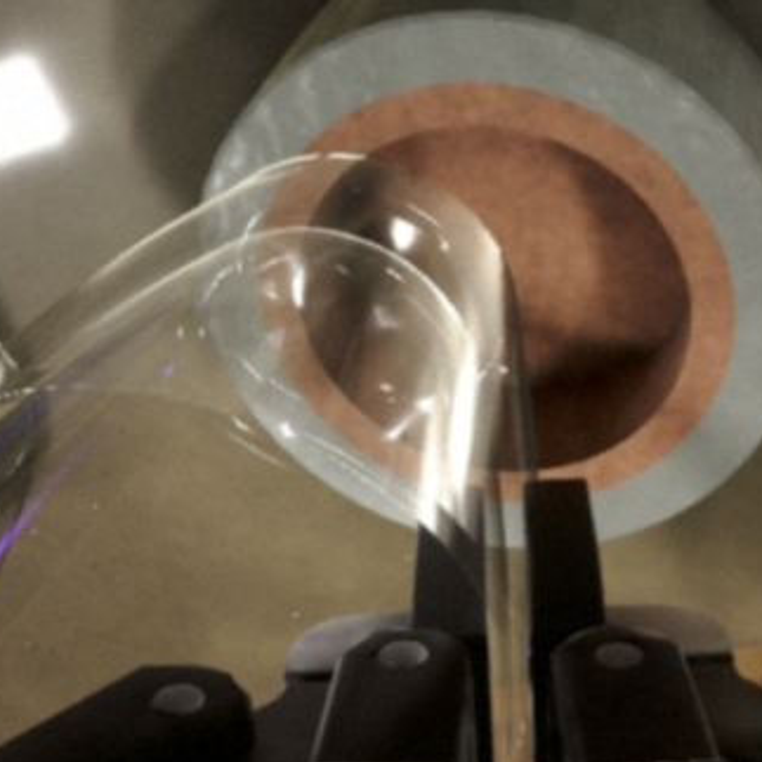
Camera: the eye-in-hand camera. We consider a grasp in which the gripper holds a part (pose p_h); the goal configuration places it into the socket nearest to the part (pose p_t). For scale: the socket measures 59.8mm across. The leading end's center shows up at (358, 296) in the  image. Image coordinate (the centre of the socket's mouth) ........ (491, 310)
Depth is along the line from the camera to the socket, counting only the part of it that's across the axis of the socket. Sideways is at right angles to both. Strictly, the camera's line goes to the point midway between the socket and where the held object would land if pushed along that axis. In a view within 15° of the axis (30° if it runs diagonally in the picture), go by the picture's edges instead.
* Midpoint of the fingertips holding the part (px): (507, 558)
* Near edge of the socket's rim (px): (566, 144)
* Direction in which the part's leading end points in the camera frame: [0.17, -0.60, 0.78]
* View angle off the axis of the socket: 33°
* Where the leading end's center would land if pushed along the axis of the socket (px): (377, 257)
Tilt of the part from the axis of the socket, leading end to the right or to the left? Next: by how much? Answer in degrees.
Left, 1°
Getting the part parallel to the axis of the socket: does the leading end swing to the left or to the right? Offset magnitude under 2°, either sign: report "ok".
ok
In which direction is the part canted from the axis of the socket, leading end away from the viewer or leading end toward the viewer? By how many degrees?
Toward, 2°
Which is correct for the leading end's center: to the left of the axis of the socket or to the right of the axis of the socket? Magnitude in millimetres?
Left, 18.6 mm
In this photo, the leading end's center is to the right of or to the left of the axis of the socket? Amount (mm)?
Left, 18.6 mm
